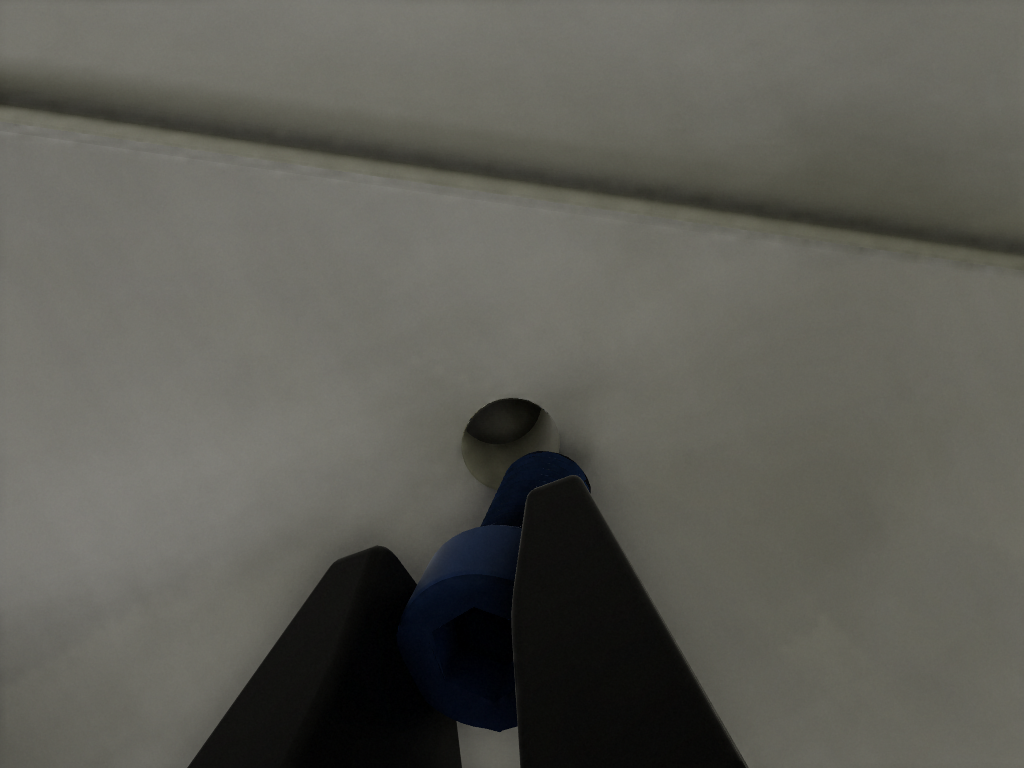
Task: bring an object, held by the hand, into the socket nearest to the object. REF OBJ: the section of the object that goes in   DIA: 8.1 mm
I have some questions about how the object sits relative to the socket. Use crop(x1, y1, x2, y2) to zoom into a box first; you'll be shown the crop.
crop(360, 340, 770, 750)
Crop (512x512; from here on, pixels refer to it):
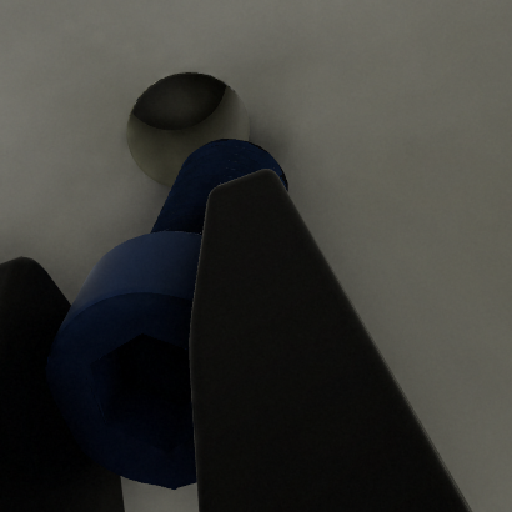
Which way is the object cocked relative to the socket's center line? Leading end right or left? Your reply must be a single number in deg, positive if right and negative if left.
16.3
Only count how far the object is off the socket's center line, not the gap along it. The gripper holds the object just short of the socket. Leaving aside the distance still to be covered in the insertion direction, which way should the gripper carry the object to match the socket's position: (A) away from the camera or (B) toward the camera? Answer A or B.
B
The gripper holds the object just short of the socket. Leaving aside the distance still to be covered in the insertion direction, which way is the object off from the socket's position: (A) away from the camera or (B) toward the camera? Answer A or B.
A
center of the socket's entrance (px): (188, 131)
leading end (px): (233, 187)
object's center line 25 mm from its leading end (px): (165, 364)
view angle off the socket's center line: 19.6°
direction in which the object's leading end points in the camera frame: [0.18, -0.33, 0.93]
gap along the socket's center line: 0.33 cm
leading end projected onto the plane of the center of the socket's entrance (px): (228, 171)
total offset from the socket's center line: 0.44 cm
